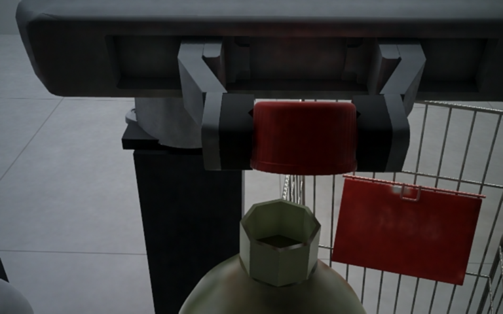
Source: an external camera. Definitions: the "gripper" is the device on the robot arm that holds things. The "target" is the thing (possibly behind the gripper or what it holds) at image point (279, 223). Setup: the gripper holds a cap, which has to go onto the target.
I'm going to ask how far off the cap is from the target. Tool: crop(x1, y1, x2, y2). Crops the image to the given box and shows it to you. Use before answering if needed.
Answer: crop(160, 54, 420, 314)
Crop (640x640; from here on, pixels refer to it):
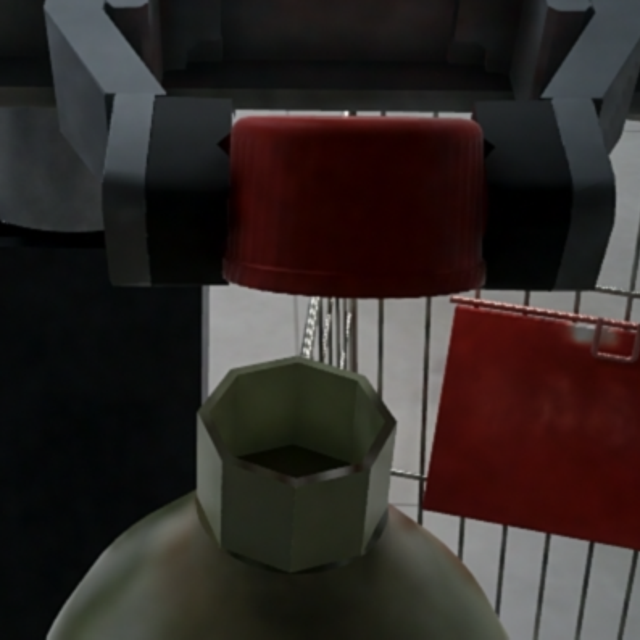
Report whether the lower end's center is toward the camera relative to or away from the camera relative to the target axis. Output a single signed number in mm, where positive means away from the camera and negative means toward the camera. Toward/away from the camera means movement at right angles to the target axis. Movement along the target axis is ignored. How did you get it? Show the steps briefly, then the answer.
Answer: Lower end at [352, 278], target at [295, 416]
Gap along the axis ≈ 21.4 mm
Pushed straight on, it lands at [340, 416]
Its miss has a component of 3.6 px away from the camera
Scale that way ≈ 5.09 px/mm
Offset = 3.6 / 5.09 = 0.7 mm
Final answer: 0.7
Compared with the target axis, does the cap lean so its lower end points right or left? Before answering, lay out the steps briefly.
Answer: Lower end at [352, 278]
10 mm back along its center line: [354, 194]
If it were straight, that would be at [358, 205]
The difference has a component of 4.1 px left
At about 8.66 px/mm, that's 4.1 / 8.66 = 0.5 mm
Its rear end leans asin(0.5 / 10) = 3° that way, so its lower end points right
Final answer: right
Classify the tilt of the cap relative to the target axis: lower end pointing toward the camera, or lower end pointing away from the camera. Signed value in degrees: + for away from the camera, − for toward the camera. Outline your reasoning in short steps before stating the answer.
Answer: If it were straight, the cap would be seen about 56° from end-on
It's seen about 82° from end-on
Its rear end leans 82 - 56 = 26° away from the camera, so its lower end points toward the camera
Final answer: -26
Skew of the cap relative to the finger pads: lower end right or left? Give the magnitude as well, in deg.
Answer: 0°
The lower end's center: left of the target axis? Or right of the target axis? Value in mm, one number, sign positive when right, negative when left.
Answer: 5.7
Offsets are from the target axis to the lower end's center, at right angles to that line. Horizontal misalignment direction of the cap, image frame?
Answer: right
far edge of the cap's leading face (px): [353, 261]
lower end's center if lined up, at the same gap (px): [303, 278]
